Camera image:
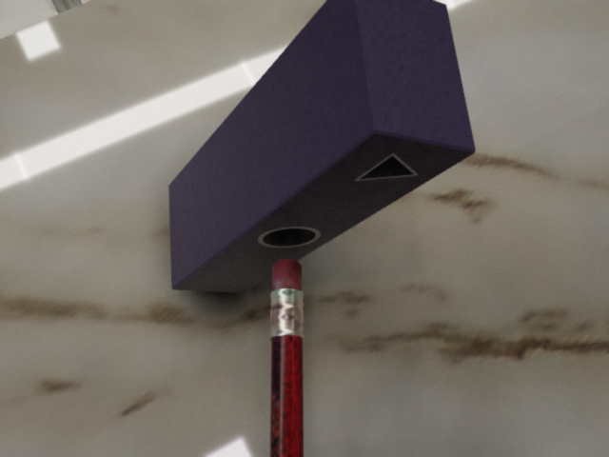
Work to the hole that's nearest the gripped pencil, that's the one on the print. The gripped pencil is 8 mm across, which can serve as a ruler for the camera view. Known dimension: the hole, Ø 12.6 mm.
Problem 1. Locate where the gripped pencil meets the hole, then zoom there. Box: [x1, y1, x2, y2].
[200, 180, 410, 390]
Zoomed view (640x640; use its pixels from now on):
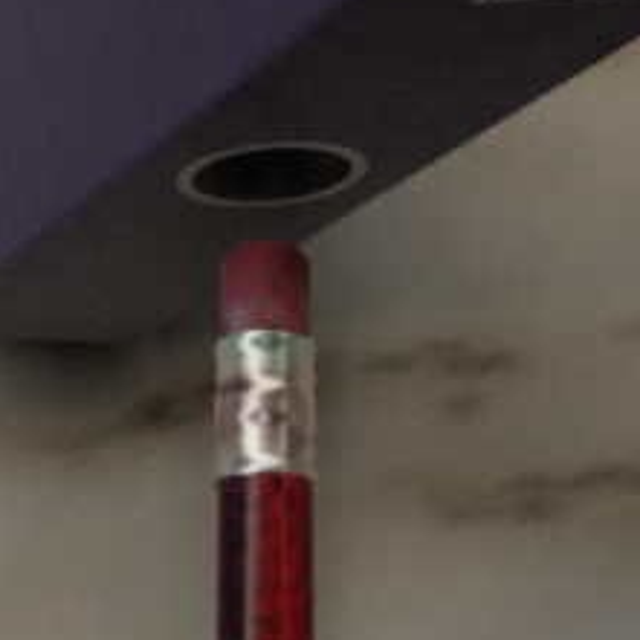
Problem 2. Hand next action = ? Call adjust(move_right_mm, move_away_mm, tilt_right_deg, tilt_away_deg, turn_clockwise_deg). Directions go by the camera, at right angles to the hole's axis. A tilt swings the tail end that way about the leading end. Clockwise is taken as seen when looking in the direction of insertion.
adjust(1.1, -8.1, 5, 5, 0)
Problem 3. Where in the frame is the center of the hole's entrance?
(272, 175)
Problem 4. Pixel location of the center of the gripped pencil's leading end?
(265, 252)
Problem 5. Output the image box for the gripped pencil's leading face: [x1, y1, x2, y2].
[221, 236, 309, 268]
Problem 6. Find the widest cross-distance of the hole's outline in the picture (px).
161 px
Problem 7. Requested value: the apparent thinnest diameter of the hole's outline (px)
52 px
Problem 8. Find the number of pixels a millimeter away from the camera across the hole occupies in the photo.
4.1
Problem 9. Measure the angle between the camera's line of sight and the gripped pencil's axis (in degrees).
69 degrees
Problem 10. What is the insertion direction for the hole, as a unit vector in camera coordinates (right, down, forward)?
[-0.09, -0.94, 0.33]
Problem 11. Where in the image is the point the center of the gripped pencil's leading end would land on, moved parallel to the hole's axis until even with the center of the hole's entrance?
(261, 208)
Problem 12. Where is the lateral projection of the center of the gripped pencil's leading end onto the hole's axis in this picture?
(276, 221)
